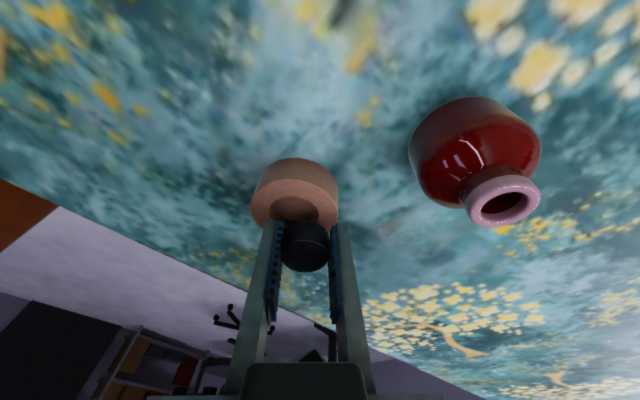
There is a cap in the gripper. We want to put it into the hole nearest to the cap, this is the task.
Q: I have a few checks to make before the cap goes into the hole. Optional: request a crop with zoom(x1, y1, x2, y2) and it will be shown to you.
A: zoom(260, 170, 390, 300)
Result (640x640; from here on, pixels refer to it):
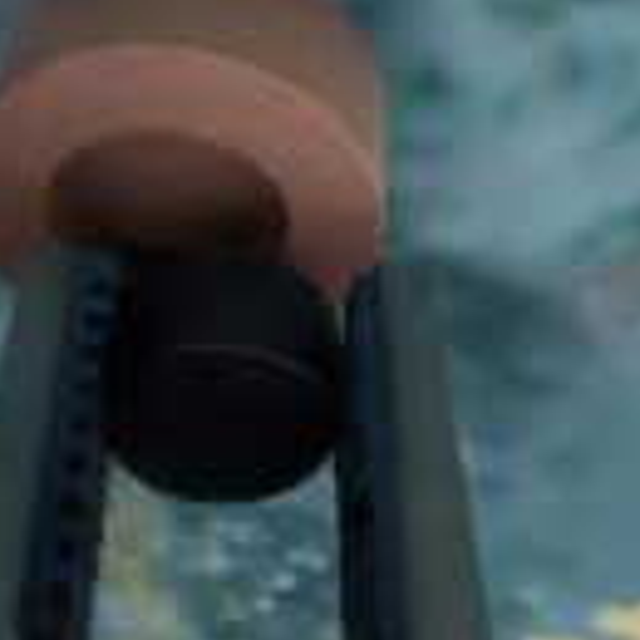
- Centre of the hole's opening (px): (166, 221)
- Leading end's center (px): (225, 337)
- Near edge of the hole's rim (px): (179, 131)
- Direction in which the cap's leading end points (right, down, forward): [-0.03, -0.57, 0.82]
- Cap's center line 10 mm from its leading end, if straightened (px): (215, 411)

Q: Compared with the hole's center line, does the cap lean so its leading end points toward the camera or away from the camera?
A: Away

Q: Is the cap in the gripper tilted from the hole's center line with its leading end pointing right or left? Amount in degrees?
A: 4° left

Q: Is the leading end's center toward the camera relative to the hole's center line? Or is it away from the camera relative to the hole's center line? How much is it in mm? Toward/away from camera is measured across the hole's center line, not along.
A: 5 mm away

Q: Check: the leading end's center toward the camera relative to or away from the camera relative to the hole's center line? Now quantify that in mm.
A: 5 mm away
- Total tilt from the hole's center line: 9°
